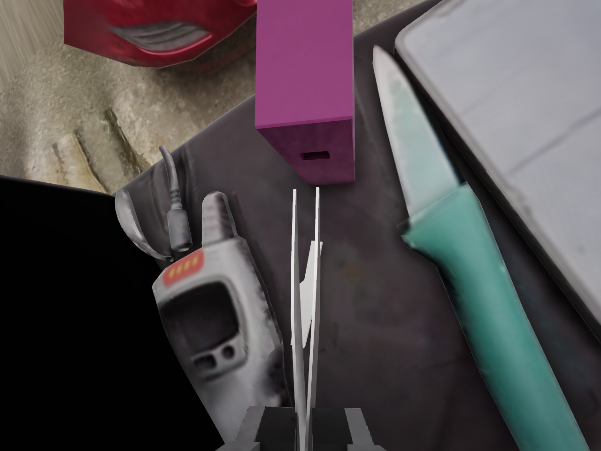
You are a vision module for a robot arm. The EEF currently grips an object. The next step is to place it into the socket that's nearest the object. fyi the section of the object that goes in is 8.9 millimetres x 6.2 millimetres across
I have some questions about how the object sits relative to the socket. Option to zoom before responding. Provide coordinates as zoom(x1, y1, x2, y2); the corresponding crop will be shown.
zoom(240, 130, 420, 310)
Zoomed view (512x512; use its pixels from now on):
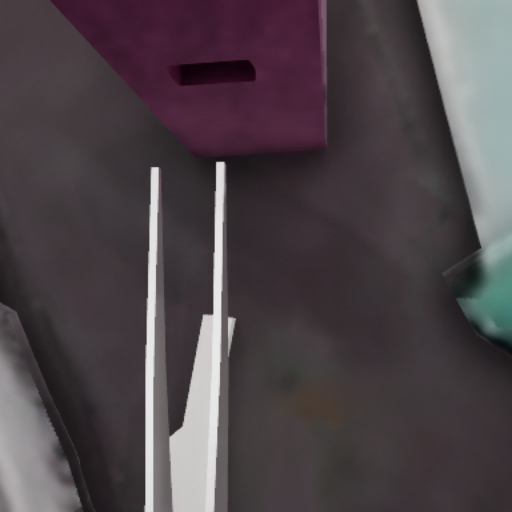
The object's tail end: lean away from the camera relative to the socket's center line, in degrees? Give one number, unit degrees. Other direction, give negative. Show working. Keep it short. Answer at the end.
Leading end at x=188, y=165
30 mm back along its center line: x=188, y=421
If it were straight, that would be at x=186, y=418
The difference has a component of 4.5 px towards the camera
At about 1.43 px/mm, that's 4.5 / 1.43 = 3.1 mm
Its tail end leans asin(3.1 / 30) = 6° that way, so its leading end points away from the camera
Answer: -6
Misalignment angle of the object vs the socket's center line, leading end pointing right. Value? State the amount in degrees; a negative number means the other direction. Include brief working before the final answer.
Leading end at x=188, y=165
30 mm back along its center line: x=188, y=421
If it were straight, that would be at x=186, y=418
The difference has a component of 2.0 px right
At about 8.66 px/mm, that's 2.0 / 8.66 = 0.2 mm
Its tail end leans asin(0.2 / 30) = 0° that way
Answer: 0
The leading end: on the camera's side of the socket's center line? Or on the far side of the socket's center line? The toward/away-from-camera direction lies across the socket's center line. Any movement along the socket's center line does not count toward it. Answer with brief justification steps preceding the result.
Leading end at x=188, y=165, socket at x=212, y=73
Gap along the axis ≈ 10.6 mm
Pushed straight in, it lands at x=188, y=78
Its miss has a component of 5.3 px away from the camera
Scale that way ≈ 2.8 px/mm
Offset = 5.3 / 2.8 = 1.9 mm
Answer: Far side
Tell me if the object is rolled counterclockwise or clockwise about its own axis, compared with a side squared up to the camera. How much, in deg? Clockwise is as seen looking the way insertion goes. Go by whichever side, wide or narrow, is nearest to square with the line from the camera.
Counterclockwise, 14°
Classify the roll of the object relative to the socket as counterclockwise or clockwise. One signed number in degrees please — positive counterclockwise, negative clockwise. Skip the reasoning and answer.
2
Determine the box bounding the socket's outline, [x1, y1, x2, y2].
[163, 59, 258, 86]
